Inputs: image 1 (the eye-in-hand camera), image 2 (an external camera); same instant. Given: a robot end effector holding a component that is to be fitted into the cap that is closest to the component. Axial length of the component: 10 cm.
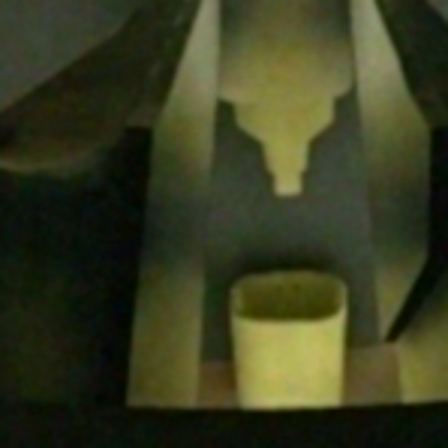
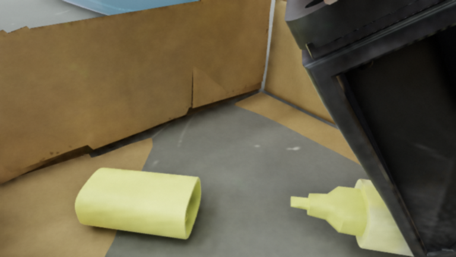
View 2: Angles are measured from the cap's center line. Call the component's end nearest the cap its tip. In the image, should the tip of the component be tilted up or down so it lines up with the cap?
down
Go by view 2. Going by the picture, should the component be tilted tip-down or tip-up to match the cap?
tip-down
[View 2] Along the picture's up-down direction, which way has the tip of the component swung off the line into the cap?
Upward
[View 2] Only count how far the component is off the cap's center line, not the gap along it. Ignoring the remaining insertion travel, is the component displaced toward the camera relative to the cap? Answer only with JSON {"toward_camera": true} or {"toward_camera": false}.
{"toward_camera": true}
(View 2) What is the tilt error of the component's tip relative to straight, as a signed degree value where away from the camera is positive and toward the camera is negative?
-3°
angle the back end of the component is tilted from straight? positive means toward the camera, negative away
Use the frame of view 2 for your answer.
-3°
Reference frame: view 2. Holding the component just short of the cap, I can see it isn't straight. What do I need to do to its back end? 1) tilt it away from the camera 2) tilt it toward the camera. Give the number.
2
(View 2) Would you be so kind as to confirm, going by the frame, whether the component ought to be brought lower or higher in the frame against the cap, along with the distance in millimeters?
Lower, 5.9 mm
